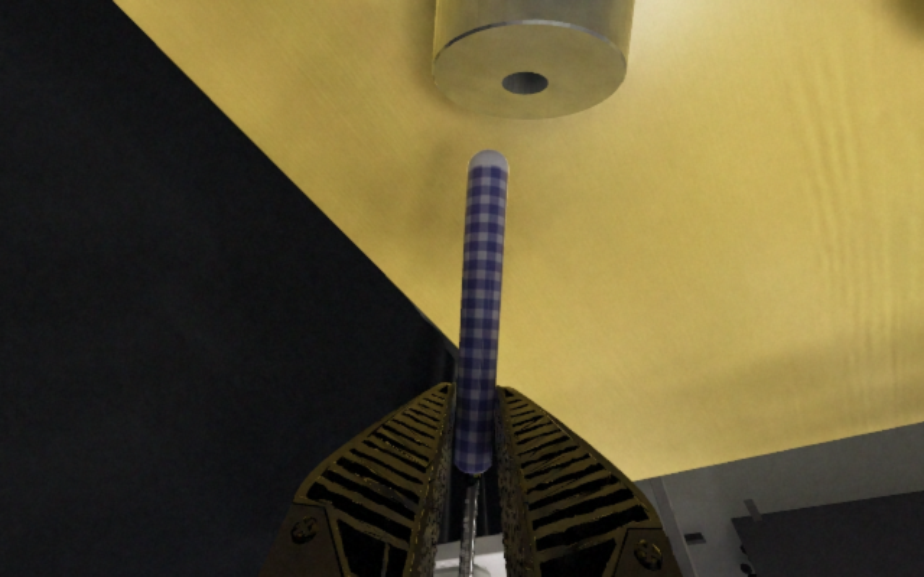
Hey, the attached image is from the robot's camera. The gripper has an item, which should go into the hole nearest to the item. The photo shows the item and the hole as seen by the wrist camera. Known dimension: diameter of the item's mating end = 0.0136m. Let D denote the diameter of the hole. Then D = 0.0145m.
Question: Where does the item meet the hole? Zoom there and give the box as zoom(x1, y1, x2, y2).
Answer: zoom(270, 0, 590, 320)
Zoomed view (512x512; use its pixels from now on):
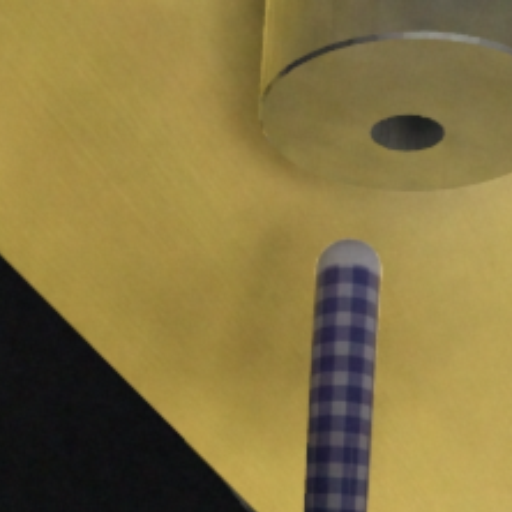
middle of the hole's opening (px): [407, 134]
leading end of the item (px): [349, 243]
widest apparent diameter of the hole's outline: 75 px
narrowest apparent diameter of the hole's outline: 36 px
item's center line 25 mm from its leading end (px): [342, 360]
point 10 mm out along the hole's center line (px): [402, 186]
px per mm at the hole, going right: 5.1
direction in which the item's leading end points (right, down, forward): [0.06, -0.99, 0.15]
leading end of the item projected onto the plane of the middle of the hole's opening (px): [358, 136]
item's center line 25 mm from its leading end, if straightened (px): [339, 366]
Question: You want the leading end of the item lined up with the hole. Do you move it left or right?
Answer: right
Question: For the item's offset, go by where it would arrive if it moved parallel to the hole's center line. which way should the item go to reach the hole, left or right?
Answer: right
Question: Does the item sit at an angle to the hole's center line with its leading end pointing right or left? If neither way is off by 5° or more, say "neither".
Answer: neither
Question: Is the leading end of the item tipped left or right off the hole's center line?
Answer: left
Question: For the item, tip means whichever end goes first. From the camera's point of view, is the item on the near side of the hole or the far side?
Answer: The far side.
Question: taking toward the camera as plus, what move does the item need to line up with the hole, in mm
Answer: +1.8 mm
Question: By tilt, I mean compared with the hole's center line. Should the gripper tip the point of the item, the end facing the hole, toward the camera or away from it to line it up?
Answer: Toward the camera
